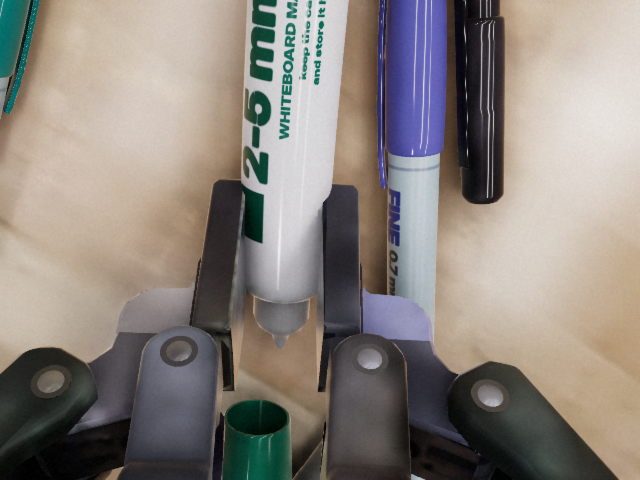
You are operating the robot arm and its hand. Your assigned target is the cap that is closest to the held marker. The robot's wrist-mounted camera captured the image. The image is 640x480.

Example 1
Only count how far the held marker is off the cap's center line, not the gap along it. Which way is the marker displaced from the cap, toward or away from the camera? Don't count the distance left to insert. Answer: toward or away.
toward
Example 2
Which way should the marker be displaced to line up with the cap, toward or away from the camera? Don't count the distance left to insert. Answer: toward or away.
away
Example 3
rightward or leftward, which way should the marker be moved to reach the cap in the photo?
leftward
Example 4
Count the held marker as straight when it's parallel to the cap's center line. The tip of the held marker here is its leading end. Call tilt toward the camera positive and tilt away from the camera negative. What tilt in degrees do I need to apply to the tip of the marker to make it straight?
+5°
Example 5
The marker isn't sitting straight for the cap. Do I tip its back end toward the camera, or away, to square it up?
Away
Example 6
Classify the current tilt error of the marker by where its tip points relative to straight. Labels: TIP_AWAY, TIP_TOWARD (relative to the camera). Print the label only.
TIP_AWAY
